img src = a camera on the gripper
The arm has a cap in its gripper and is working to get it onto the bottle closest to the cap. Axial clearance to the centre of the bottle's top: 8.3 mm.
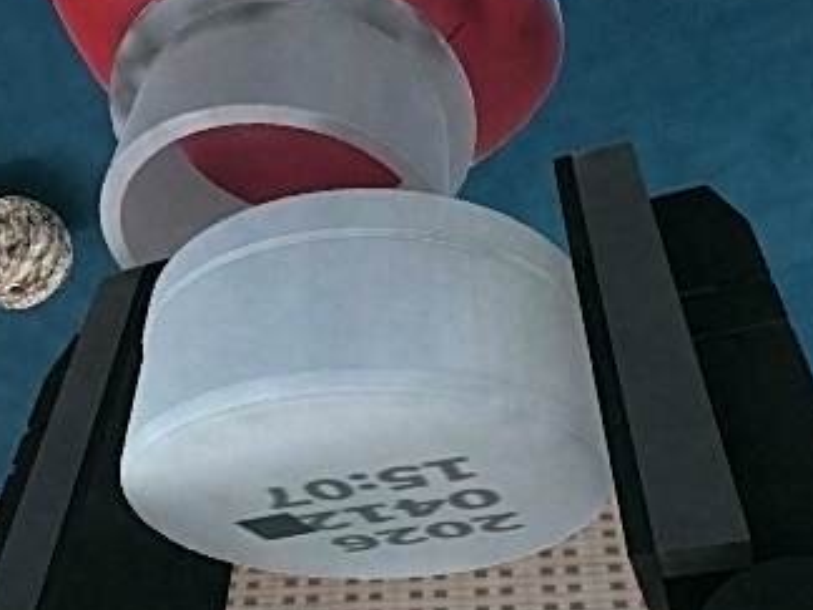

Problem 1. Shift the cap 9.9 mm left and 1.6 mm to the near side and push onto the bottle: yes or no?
No. Swing the cap's tail end 2° left and 3° to the near side, pivoting on its leading end. Then make that move, and guide it straight on.
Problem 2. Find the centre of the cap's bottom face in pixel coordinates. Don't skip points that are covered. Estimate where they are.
x=373, y=335
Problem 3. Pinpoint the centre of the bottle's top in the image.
x=278, y=247
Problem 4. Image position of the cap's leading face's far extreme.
x=353, y=430
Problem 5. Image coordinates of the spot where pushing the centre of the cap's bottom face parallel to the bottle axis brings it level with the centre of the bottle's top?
x=377, y=269
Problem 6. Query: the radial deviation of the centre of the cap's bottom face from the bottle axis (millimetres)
10.0 mm
